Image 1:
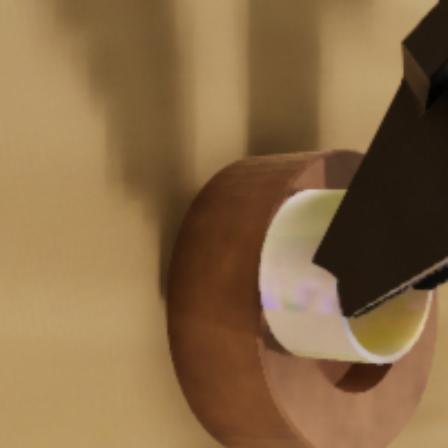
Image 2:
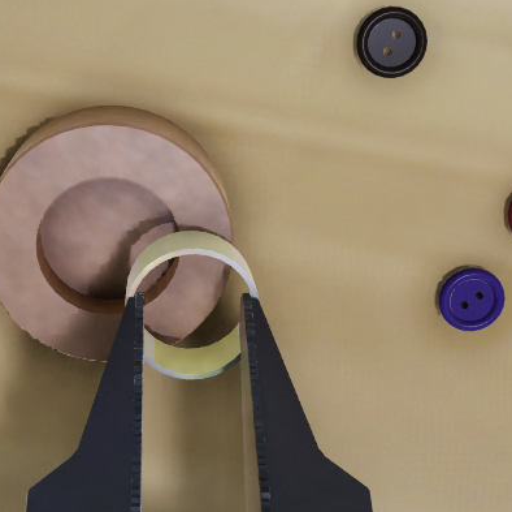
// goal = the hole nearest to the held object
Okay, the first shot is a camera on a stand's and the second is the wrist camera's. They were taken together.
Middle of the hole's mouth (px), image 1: (355, 302)
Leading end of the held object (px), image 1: (311, 272)
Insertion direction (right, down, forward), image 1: [-0.81, 0.12, 0.57]
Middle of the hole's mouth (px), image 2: (108, 246)
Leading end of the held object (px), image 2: (190, 292)
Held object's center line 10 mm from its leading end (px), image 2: (192, 313)
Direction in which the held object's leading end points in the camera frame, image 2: [-0.06, -0.21, 0.98]
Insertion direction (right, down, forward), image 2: [-0.05, -0.27, 0.96]
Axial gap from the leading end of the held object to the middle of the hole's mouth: 3.4 mm
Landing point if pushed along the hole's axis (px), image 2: (189, 285)
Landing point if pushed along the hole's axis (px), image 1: (289, 273)
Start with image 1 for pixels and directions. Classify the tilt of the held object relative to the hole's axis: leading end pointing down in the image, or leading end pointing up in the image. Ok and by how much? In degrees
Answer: Up, 3.8°
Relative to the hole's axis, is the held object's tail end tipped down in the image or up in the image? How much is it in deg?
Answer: Down, 3.8°
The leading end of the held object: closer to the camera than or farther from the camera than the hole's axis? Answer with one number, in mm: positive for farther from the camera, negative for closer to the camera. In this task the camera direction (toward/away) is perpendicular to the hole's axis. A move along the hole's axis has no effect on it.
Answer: -13.5
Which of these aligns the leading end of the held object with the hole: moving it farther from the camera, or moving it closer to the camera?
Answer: Farther
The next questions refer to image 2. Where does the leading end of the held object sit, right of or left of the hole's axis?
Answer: Right
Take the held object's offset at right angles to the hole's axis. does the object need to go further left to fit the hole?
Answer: yes
